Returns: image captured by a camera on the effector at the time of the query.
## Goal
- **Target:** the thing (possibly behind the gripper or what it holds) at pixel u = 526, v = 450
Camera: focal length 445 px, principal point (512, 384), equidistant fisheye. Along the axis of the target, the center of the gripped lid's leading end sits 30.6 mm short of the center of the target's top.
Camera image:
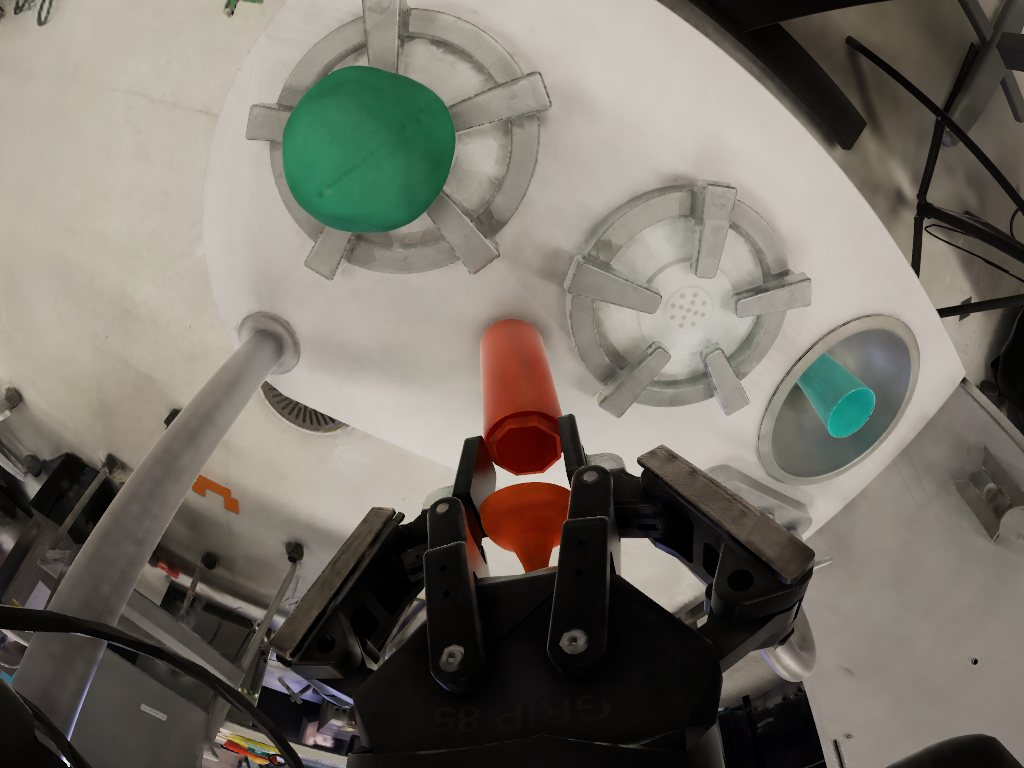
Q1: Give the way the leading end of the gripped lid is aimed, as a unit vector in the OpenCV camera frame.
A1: [-0.04, -0.64, 0.77]
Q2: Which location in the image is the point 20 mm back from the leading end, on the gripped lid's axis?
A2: (532, 561)
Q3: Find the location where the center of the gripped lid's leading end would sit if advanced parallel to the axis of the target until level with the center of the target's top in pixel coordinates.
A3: (526, 452)
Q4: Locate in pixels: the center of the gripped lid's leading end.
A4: (529, 511)
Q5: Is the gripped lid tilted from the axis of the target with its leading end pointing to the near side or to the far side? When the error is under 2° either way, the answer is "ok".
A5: Near side
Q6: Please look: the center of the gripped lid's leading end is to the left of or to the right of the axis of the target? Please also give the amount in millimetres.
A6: 0 mm
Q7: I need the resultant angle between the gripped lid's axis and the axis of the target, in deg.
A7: 6°
